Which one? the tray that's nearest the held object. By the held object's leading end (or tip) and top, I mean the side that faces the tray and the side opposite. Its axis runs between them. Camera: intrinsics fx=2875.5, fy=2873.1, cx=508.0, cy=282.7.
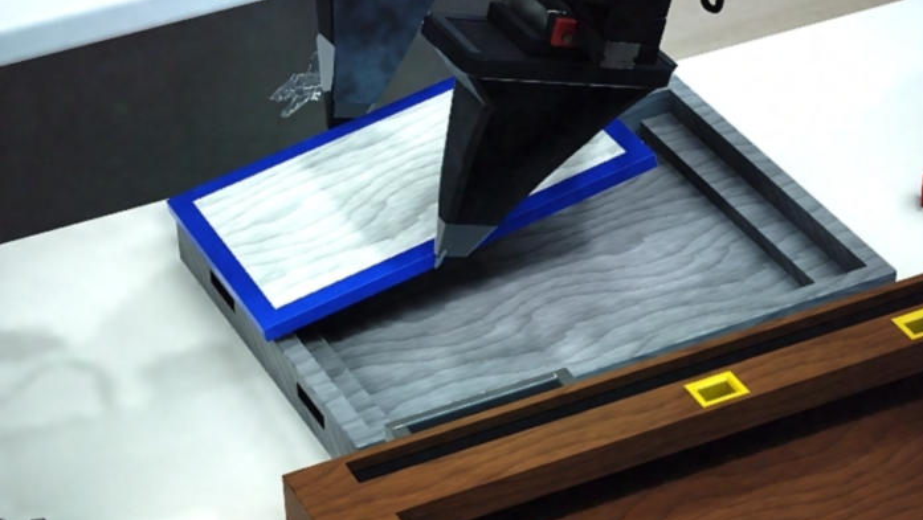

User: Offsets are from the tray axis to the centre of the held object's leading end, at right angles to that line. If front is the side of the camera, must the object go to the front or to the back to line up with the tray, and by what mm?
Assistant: To the front, 14 mm.

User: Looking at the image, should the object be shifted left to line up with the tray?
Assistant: No

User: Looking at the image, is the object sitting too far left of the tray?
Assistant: Yes

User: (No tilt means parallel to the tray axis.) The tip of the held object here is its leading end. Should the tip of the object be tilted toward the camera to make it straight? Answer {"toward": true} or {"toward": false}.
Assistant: {"toward": true}

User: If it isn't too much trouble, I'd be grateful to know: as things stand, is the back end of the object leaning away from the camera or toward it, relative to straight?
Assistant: Toward

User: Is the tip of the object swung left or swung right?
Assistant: It's swung right.

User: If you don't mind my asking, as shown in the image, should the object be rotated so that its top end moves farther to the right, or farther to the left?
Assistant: Its top end should move 8° farther to the right.
